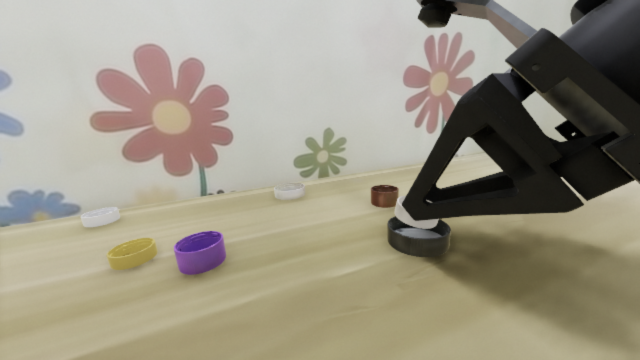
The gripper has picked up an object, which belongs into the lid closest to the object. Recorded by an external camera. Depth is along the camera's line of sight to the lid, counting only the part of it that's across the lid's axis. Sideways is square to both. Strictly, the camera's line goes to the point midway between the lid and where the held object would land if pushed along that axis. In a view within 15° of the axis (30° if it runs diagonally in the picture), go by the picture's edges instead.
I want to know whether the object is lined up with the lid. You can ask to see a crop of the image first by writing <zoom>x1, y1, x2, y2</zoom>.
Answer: <zoom>350, 170, 480, 300</zoom>
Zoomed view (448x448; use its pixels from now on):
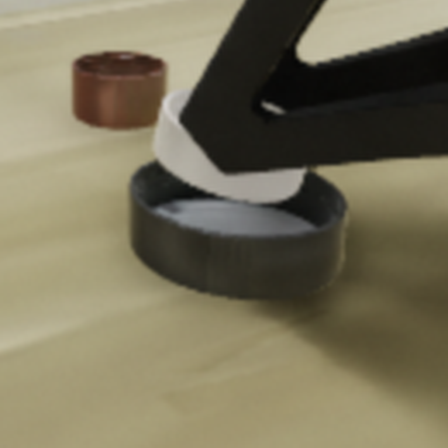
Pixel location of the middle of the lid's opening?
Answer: [233, 189]
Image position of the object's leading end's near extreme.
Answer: [221, 198]
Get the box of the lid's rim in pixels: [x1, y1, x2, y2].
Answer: [134, 152, 340, 236]
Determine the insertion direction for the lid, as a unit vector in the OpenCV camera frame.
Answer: [0.06, 0.97, 0.25]
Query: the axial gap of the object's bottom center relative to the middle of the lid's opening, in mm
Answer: 5.4
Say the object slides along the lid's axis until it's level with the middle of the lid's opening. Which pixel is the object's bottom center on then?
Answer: [222, 188]
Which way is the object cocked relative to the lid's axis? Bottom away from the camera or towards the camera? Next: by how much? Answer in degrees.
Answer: 4° away
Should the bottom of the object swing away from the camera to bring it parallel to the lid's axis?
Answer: No
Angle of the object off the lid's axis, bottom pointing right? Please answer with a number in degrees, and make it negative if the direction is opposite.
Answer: -12
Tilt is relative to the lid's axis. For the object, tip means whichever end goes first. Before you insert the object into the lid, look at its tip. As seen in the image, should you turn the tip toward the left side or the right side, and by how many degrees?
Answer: The right side, 12 degrees
